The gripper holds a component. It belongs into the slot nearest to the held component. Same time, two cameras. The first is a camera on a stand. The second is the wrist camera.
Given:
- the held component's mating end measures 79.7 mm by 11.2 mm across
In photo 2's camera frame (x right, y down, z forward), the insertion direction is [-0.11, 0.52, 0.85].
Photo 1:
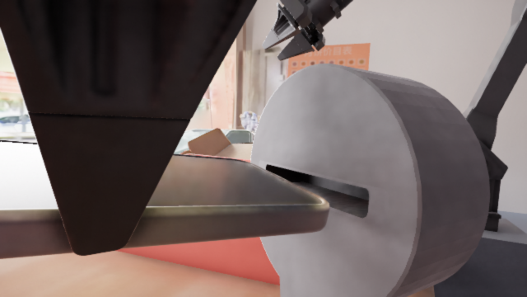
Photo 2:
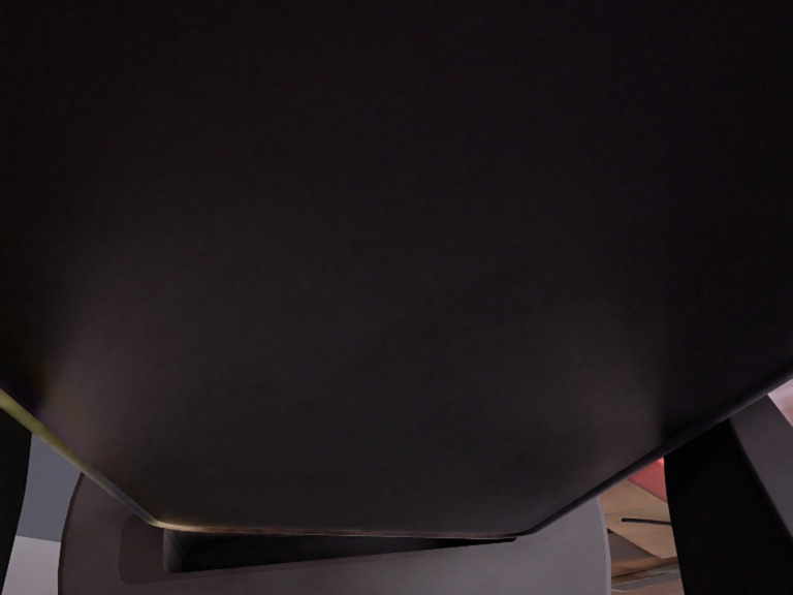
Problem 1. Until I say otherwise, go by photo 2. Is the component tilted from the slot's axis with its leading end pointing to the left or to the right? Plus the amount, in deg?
1.1° right
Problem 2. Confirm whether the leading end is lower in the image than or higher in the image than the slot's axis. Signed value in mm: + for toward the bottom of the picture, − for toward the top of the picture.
+0.3
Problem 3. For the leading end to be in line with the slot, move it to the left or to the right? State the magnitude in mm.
0.6 mm right
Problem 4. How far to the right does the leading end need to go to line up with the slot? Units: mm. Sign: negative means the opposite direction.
+0.6
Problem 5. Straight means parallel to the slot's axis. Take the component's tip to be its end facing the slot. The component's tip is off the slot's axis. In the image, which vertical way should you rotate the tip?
Down
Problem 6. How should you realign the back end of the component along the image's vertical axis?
Tilt it up
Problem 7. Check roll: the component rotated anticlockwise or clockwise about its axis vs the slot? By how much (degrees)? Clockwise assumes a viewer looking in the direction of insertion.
6.6° clockwise
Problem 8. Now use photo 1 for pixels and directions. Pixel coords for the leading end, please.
(282, 187)
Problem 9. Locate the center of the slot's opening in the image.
(305, 185)
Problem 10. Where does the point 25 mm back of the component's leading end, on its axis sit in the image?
(238, 186)
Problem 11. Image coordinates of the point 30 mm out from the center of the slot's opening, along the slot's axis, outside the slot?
(256, 190)
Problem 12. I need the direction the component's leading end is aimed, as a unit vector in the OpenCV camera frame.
[0.83, 0.09, 0.55]
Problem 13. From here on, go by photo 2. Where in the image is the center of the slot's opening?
(345, 528)
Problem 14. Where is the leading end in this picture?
(346, 510)
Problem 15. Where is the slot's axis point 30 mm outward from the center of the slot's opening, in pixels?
(352, 489)
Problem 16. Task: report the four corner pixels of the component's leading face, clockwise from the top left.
(190, 481), (499, 490), (501, 540), (183, 532)
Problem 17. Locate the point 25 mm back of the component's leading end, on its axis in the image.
(349, 486)
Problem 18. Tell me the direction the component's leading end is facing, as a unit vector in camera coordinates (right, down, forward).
[-0.08, 0.43, 0.90]
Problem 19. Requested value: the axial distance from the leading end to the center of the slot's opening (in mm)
15.6
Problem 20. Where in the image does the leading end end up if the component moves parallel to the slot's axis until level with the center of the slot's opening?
(342, 529)
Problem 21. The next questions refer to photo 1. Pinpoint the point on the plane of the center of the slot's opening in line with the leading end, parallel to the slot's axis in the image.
(306, 185)
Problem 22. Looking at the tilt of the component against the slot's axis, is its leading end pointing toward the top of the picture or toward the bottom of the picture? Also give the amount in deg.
4.9° down
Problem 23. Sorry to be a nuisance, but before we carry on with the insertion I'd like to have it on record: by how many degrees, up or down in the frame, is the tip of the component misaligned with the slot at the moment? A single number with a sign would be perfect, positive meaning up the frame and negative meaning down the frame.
-4.9°
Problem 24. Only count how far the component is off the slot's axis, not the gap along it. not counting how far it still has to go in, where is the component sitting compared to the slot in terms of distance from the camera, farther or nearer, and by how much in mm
nearer, 0.6 mm
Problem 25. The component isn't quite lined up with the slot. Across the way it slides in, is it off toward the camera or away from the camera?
toward
